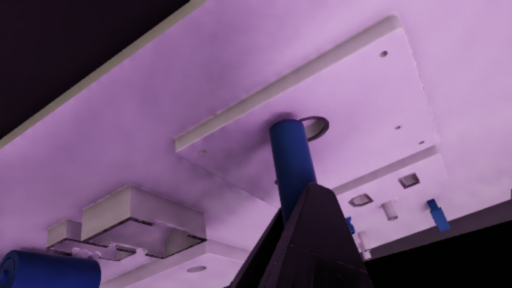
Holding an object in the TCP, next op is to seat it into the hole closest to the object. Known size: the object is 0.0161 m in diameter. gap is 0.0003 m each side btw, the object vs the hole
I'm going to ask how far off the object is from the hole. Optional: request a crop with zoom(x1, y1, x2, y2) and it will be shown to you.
zoom(220, 40, 390, 210)
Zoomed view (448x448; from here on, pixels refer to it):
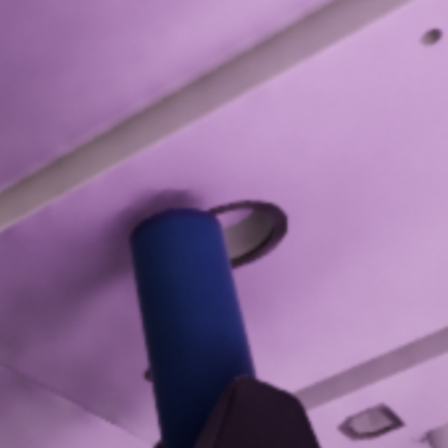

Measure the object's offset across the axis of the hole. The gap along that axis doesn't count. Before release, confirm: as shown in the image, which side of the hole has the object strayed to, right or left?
Left

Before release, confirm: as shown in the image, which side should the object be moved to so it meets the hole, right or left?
Right

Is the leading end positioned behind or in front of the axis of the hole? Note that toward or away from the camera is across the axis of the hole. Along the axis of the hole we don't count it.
in front

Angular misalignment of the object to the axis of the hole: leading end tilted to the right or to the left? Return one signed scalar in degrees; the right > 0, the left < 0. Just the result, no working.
5

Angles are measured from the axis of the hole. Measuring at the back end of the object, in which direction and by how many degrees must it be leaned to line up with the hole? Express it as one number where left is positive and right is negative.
-5°

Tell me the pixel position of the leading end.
[175, 234]

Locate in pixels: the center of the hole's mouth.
[229, 238]

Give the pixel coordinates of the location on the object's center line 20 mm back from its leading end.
[195, 336]

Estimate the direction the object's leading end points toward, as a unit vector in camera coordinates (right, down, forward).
[-0.11, -0.83, 0.54]

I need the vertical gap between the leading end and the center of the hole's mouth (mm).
4.8 mm

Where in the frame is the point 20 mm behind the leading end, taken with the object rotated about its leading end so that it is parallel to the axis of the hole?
[206, 334]

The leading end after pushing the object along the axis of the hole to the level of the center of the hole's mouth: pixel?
[168, 212]

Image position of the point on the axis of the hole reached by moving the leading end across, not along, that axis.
[236, 259]
